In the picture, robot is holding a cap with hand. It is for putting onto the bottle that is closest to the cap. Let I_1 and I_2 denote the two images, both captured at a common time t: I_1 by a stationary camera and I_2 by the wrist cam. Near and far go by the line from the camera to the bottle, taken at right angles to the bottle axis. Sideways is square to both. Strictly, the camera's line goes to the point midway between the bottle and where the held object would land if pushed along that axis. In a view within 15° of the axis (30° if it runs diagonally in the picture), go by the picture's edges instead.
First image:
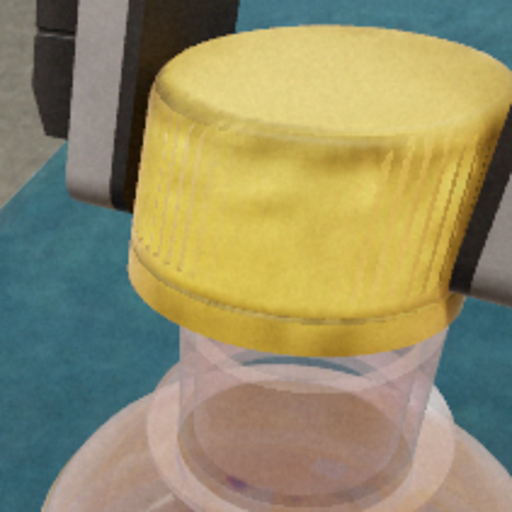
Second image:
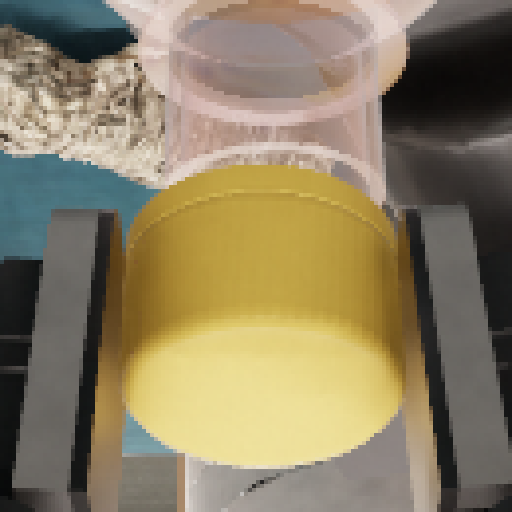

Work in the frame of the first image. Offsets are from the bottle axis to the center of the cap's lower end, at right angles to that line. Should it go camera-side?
No.
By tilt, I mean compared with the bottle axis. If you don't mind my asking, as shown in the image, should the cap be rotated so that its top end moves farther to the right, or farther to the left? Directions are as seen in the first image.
Its top end should move 4° farther to the left.
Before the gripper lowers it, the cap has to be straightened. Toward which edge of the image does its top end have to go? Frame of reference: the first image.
Left
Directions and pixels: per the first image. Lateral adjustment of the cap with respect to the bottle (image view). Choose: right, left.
Right
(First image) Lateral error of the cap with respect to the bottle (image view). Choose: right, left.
Left
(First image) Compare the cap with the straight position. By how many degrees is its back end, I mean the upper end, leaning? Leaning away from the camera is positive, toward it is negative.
+13°
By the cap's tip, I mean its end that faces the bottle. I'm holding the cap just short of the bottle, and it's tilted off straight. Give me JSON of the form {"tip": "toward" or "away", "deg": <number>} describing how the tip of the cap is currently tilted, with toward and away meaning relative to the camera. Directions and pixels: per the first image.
{"tip": "toward", "deg": 13}
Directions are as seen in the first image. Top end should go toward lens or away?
toward
